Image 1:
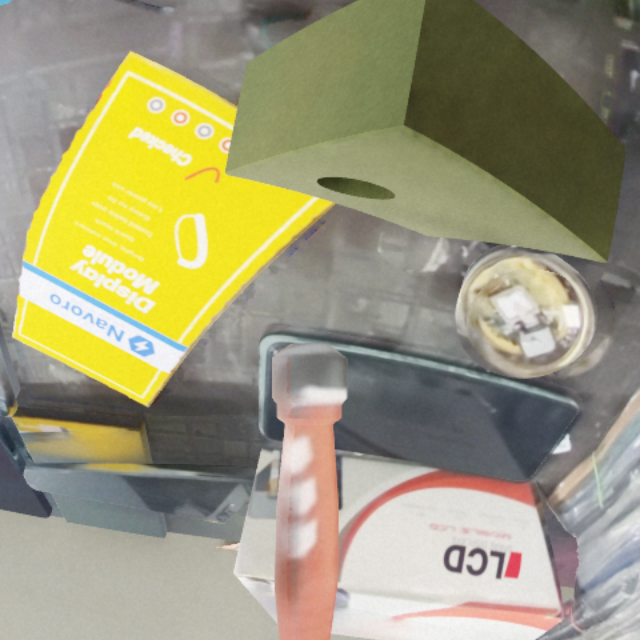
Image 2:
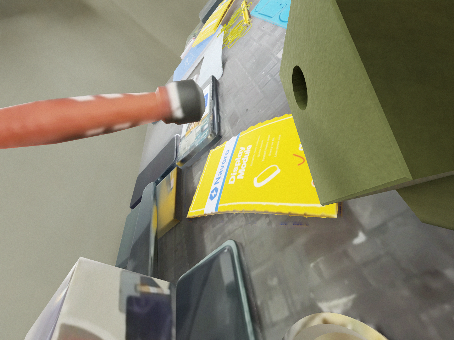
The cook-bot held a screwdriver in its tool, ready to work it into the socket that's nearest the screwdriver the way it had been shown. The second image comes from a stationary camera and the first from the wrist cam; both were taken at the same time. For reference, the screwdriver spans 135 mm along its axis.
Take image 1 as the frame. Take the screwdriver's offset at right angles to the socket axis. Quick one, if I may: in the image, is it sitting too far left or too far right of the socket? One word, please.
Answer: left
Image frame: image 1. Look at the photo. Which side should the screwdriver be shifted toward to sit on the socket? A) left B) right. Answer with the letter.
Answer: B
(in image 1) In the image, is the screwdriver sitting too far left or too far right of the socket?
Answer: Left
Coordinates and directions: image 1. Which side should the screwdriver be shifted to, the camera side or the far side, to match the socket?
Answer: The far side, 3.6 mm.
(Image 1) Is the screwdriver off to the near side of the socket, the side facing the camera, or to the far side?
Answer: near
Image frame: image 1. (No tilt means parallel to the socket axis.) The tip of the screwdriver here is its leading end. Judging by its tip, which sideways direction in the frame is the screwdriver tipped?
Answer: Left
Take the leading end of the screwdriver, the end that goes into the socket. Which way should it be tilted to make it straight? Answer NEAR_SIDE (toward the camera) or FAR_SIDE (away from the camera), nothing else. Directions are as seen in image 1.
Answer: NEAR_SIDE
